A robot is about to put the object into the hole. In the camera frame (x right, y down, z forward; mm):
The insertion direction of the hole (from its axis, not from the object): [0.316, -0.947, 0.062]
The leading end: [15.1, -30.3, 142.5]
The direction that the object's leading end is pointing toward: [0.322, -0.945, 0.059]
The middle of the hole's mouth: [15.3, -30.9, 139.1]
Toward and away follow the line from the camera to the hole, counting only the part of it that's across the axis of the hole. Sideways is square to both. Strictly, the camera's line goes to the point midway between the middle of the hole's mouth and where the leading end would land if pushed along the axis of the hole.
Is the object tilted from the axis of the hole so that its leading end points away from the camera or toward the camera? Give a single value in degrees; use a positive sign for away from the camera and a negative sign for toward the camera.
0

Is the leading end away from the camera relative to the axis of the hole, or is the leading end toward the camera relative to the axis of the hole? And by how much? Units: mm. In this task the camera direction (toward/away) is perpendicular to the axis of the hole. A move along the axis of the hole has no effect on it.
3.5 mm away

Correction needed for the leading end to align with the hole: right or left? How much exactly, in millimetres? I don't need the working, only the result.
0.1 mm right

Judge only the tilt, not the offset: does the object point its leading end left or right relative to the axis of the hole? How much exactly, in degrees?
0°
